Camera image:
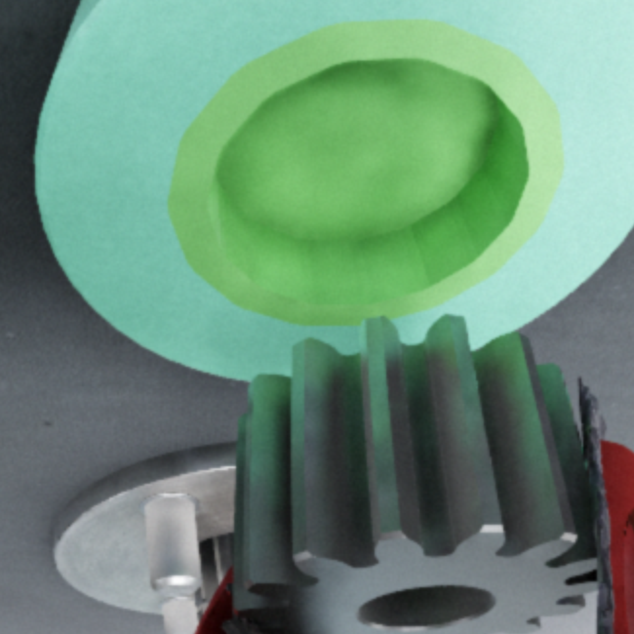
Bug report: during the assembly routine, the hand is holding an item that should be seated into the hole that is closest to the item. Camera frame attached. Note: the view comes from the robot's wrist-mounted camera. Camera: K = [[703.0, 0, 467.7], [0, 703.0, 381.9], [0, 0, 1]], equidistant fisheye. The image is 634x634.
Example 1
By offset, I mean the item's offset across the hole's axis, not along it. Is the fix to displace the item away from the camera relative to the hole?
No

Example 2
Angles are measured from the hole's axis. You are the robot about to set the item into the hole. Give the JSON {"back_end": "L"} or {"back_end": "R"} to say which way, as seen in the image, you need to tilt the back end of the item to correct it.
{"back_end": "R"}

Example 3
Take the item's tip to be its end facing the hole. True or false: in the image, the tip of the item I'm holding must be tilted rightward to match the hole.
False

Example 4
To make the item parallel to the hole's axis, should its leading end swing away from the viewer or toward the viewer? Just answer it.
toward

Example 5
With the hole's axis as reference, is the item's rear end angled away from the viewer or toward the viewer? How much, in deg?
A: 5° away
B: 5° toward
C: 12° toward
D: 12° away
B
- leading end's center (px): (404, 422)
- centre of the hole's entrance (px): (373, 199)
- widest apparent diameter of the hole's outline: 323 px
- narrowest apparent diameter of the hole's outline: 238 px
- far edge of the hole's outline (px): (396, 298)
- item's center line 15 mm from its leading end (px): (416, 528)
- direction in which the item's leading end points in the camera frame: [-0.14, -0.80, 0.59]
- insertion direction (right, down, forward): [-0.26, -0.82, 0.51]
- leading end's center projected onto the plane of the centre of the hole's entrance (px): (363, 257)
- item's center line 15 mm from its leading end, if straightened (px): (432, 528)
